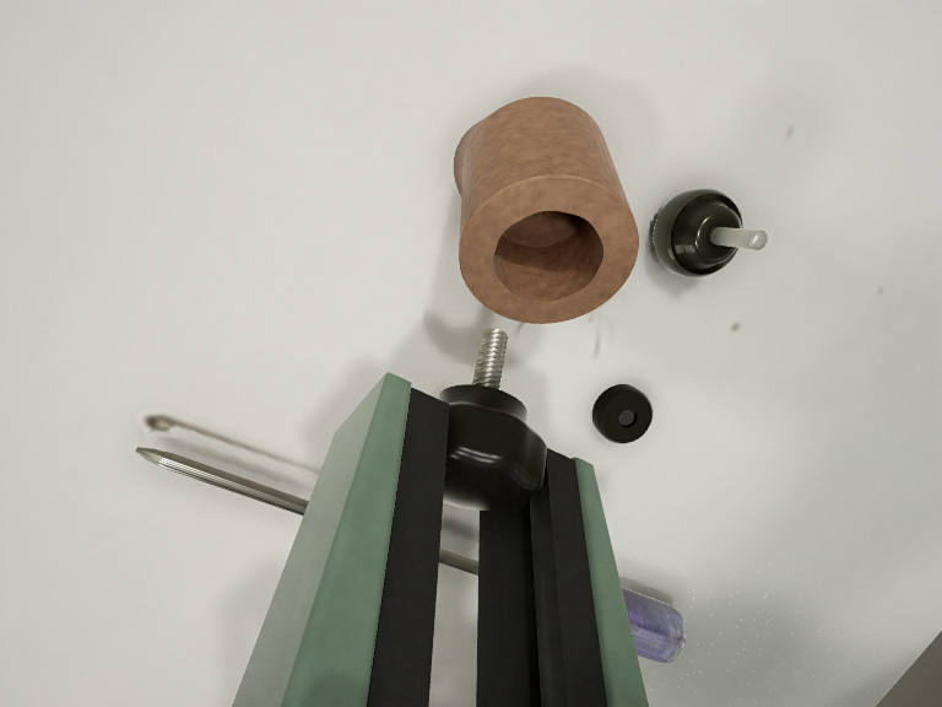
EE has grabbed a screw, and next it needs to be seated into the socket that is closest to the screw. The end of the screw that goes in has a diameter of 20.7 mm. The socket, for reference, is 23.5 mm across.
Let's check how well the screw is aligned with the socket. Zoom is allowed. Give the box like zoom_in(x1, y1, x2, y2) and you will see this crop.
zoom_in(270, 130, 680, 540)
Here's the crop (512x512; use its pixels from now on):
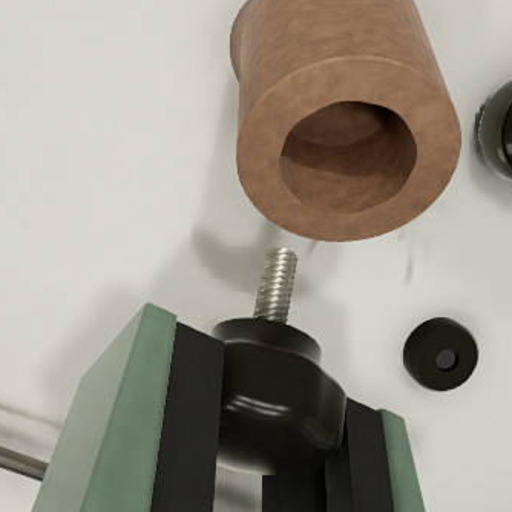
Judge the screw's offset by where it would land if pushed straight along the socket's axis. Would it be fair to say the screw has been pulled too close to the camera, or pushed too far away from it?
pushed
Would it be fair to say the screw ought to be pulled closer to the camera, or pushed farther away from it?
pulled
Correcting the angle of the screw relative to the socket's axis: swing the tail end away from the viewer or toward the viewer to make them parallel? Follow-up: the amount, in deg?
11° toward
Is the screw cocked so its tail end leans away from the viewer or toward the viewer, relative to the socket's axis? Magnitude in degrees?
11° away
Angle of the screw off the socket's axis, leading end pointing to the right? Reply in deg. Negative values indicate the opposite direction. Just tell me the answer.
11
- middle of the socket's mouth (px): [347, 161]
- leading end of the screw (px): [281, 257]
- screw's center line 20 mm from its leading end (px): [261, 362]
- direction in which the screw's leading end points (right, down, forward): [0.17, -0.83, 0.53]
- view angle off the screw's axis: 56°
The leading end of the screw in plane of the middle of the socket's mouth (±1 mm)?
no
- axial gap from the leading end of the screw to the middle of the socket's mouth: 13 mm
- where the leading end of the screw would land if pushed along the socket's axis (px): [280, 210]
